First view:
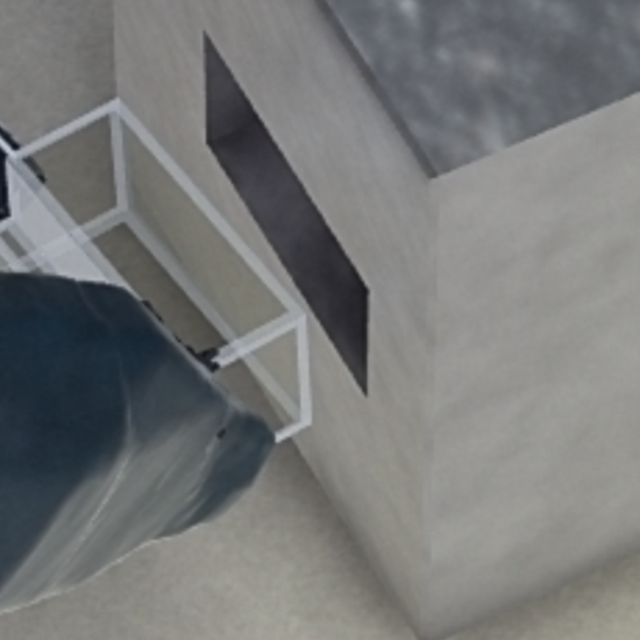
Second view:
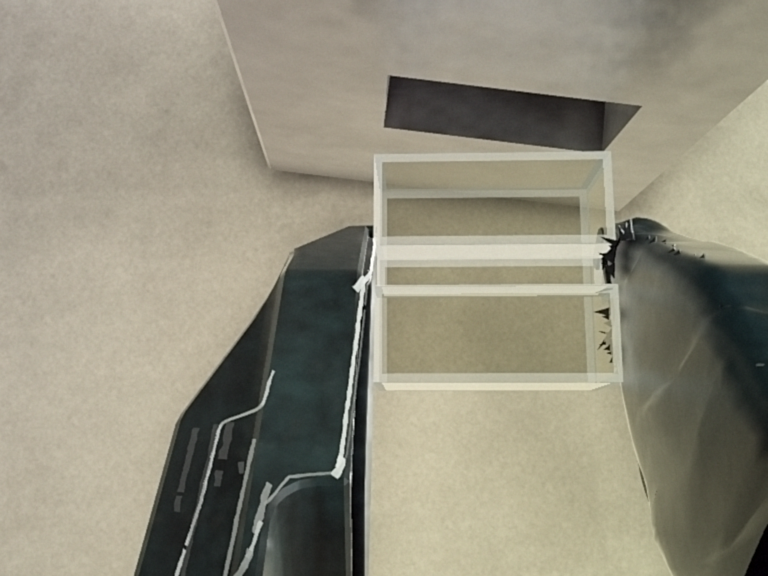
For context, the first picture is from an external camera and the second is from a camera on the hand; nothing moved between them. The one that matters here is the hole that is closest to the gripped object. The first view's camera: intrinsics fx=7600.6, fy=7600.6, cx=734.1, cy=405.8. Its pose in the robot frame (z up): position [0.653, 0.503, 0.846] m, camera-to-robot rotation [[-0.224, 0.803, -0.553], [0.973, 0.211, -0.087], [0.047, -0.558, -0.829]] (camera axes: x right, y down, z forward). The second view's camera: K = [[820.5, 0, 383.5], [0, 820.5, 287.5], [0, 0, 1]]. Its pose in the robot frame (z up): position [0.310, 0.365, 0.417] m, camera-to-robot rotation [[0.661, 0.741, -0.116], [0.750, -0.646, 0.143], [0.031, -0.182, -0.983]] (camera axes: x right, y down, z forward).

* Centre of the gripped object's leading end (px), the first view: (215, 260)
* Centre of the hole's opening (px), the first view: (285, 214)
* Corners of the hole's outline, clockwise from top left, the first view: (203, 28), (369, 289), (367, 400), (205, 142)
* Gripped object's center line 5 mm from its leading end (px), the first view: (165, 286)
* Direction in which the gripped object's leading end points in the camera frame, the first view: [0.81, -0.46, 0.36]
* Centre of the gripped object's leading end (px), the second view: (486, 172)
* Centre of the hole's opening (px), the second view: (503, 117)
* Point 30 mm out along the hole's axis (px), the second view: (481, 349)
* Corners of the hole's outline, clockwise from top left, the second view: (387, 74), (642, 105), (601, 153), (383, 127)
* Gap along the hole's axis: 6.3 mm
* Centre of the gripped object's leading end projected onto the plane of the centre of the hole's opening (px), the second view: (491, 127)
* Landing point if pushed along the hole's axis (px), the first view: (280, 232)

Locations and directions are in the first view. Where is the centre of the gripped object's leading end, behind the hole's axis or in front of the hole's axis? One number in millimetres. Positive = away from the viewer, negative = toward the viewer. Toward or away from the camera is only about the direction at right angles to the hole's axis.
3.7

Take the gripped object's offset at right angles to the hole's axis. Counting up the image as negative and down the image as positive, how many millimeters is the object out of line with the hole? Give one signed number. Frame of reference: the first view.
+1.3 mm

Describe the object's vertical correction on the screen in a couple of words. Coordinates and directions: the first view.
Move it up

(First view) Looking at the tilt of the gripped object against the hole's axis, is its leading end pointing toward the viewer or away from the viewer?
Away

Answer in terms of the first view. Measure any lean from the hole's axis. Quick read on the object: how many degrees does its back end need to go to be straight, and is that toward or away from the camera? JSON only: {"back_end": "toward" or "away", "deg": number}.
{"back_end": "away", "deg": 4}

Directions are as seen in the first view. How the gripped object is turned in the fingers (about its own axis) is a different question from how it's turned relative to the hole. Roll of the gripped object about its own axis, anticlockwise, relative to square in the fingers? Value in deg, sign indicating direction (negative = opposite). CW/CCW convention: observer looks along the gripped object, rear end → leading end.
3

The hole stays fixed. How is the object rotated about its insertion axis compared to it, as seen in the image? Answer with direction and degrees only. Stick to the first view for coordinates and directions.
counterclockwise 4 degrees

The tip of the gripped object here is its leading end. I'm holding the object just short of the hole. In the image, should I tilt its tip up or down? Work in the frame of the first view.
Down

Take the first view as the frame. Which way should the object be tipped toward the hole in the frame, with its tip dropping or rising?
dropping

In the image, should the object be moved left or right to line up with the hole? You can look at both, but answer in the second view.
Right

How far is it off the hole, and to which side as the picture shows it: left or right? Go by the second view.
1.4 mm to the left
